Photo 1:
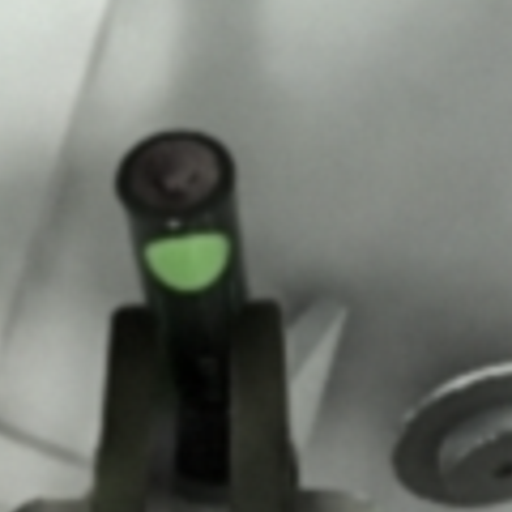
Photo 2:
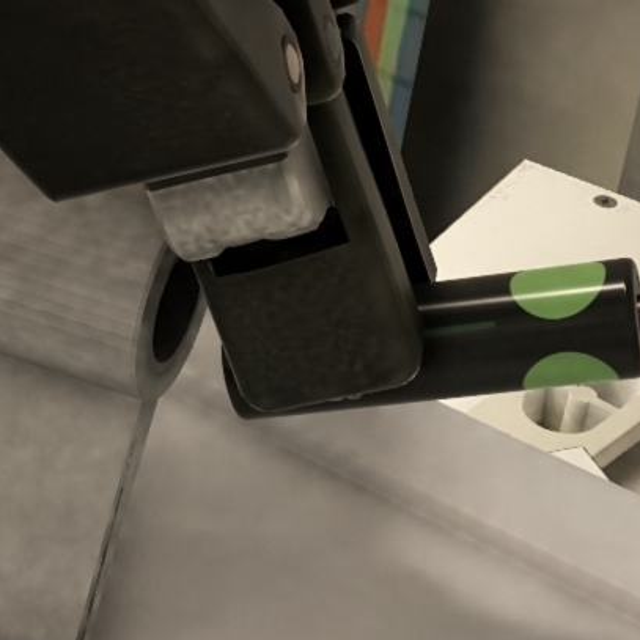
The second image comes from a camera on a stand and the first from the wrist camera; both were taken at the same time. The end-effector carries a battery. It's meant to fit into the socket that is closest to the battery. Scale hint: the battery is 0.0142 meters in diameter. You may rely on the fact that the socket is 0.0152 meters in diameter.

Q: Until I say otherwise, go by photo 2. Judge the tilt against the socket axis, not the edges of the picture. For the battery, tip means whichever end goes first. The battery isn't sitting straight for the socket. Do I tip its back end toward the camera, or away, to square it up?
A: Away

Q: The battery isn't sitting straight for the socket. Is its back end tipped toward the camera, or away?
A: Toward

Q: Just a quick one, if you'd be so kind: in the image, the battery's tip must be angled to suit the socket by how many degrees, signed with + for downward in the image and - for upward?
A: -23.3°

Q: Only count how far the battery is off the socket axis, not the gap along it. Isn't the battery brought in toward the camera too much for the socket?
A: No

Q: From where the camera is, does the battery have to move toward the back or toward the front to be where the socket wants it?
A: front

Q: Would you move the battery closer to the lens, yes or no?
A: Yes

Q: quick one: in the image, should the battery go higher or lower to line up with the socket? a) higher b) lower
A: a

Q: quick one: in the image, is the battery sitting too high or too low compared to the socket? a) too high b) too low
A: b

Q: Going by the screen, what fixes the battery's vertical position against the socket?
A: Bring it higher
